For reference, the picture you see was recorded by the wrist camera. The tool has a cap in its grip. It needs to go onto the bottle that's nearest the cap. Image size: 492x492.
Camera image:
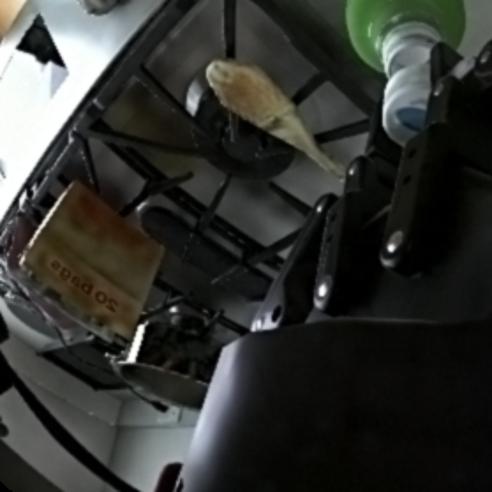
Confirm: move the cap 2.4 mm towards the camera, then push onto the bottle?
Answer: Not yet. Tilt the cap's back end 6° right, pivoting on its leading end. Then make that move, and guide it straight on.
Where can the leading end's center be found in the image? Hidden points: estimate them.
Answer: (422, 96)
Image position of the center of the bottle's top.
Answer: (417, 70)
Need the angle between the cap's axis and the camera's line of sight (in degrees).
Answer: 32°
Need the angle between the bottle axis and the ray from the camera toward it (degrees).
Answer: 29°
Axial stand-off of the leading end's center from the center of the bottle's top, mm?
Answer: 17.9 mm
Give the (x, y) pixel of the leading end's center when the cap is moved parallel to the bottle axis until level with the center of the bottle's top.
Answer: (417, 75)
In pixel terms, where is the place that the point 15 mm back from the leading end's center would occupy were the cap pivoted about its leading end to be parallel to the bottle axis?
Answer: (427, 118)
